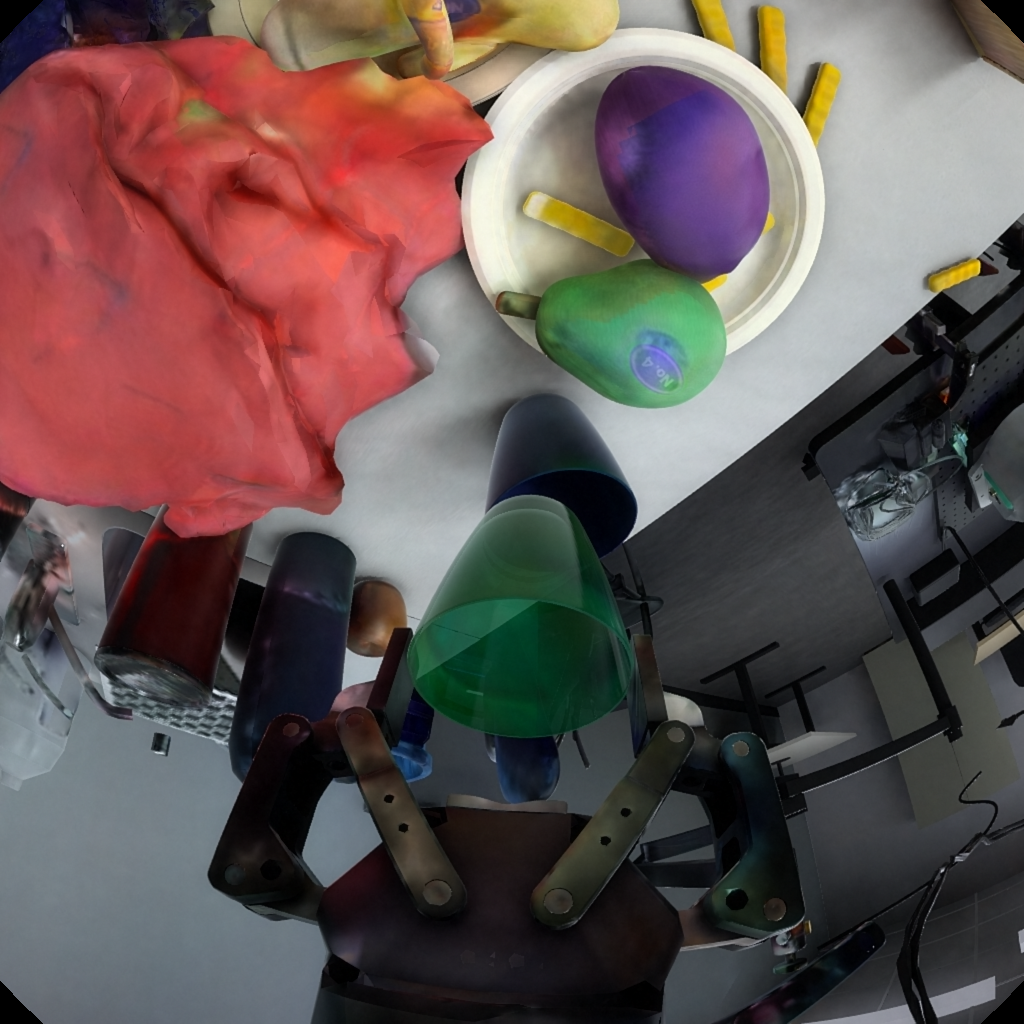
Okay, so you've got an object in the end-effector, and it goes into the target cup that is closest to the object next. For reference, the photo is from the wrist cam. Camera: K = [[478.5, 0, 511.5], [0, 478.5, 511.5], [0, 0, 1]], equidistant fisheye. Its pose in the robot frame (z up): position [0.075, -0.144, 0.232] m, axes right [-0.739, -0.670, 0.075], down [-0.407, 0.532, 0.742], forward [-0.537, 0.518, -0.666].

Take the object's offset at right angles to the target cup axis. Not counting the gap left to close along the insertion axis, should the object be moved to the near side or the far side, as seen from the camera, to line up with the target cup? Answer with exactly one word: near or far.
far
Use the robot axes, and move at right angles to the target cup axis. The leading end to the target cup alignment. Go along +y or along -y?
-y
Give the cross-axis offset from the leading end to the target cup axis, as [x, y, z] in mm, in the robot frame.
[-15.9, -7.9, 0.0]
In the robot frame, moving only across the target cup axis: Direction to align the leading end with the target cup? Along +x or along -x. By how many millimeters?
-x, 15.9 mm
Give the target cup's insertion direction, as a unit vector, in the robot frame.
[0.00, 0.00, -1.00]
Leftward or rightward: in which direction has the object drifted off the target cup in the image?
Leftward
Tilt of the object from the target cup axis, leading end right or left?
right
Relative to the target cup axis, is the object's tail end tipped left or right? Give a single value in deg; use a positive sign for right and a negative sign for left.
-4.9
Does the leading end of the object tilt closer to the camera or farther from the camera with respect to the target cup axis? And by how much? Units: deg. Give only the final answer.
farther, 16.6 deg
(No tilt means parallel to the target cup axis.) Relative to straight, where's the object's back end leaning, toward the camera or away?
It's leaning toward the camera.
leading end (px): (530, 540)
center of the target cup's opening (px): (562, 525)
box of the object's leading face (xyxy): [477, 493, 584, 581]
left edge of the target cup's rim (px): (487, 537)
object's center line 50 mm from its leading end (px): (527, 615)
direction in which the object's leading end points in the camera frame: [0.06, -0.54, 0.84]
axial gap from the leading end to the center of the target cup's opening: 12.0 mm
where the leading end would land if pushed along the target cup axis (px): (528, 520)
